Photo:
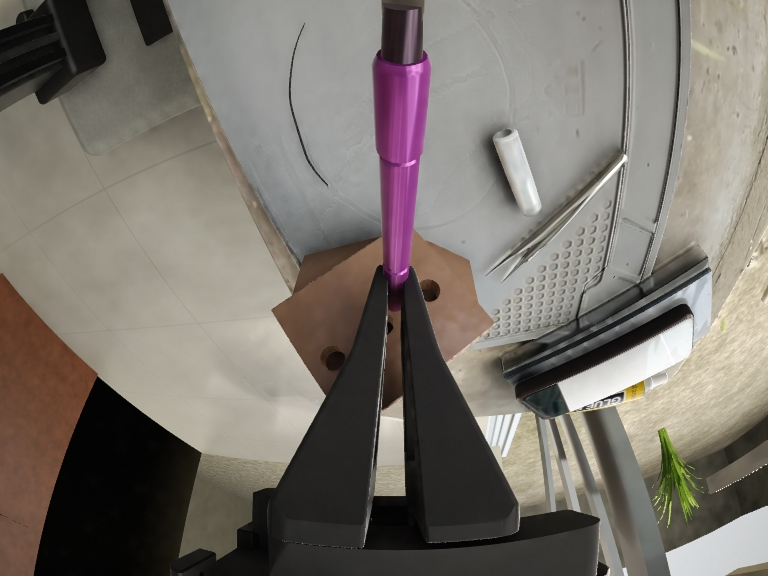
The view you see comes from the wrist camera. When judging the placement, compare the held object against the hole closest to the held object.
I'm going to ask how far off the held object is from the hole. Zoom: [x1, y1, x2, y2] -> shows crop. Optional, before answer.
[340, 250, 440, 350]
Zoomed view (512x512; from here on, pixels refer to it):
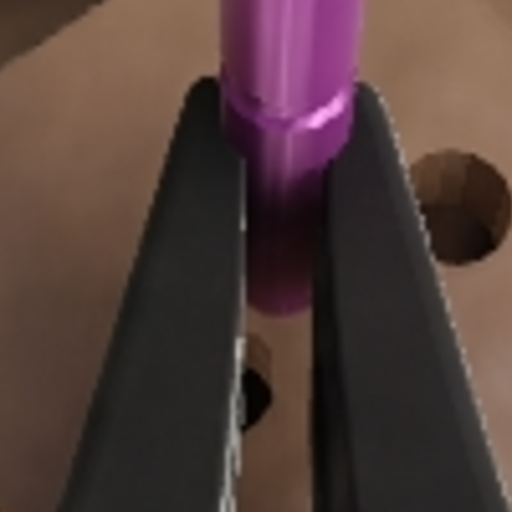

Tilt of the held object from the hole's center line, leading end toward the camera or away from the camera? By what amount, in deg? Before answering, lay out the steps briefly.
Leading end at x=280, y=280
30 mm back along its center line: x=287, y=82
If it were straight, that would be at x=281, y=111
The difference has a component of 28.2 px away from the camera
At about 16.45 px/mm, that's 28.2 / 16.45 = 1.7 mm
Its rear end leans asin(1.7 / 30) = 3° that way, so its leading end points toward the camera
Final answer: toward, 3 deg

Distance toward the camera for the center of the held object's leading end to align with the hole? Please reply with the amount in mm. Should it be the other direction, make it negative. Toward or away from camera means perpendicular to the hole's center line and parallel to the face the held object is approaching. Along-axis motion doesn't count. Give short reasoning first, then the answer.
Leading end at x=280, y=280, hole at x=213, y=377
Gap along the axis ≈ 11.4 mm
Pushed straight in, it lands at x=280, y=326
Its miss has a component of 47.8 px away from the camera
Scale that way ≈ 12.52 px/mm
Offset = 47.8 / 12.52 = 3.8 mm
Final answer: 3.8

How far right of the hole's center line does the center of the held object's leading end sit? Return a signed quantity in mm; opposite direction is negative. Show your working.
Leading end at x=280, y=280, hole at x=213, y=377
Gap along the axis ≈ 11.4 mm
Pushed straight in, it lands at x=280, y=326
Its miss has a component of 70.0 px right
Scale that way ≈ 13.04 px/mm
Offset = 70.0 / 13.04 = 5.4 mm
Final answer: 5.4
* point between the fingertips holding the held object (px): x=282, y=116
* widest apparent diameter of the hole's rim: 129 px
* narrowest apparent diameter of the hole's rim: 122 px
